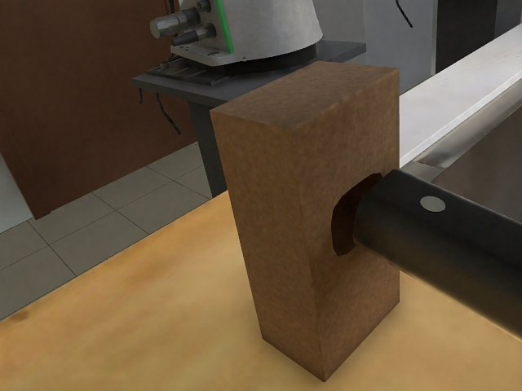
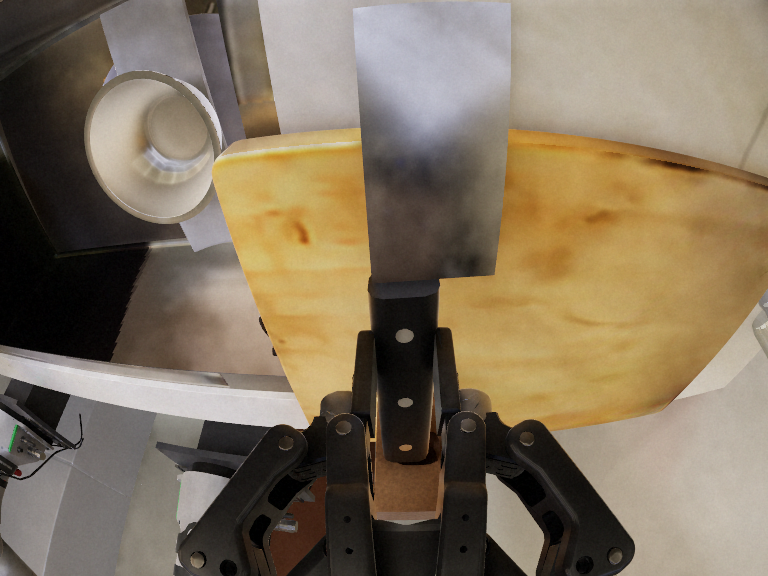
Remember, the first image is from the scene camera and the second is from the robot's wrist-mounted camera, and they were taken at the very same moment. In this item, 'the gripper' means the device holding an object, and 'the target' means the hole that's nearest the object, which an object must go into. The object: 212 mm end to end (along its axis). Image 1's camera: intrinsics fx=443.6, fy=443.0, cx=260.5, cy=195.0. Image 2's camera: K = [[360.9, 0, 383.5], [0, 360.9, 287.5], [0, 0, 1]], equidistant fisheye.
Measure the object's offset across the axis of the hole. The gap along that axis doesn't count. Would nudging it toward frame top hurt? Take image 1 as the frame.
Yes
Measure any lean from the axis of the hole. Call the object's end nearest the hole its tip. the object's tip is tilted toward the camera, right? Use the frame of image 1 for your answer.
yes
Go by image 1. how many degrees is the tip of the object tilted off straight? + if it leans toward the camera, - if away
+7°
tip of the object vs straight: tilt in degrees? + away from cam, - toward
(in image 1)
-7°
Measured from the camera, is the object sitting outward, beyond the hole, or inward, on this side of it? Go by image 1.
Outward
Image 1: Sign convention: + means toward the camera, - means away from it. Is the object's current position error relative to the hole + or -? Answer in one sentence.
The error is -.
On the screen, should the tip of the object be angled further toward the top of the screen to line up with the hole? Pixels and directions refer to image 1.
No
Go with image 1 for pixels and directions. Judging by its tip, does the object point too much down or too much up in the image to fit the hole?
up
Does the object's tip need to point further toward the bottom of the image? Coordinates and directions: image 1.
Yes
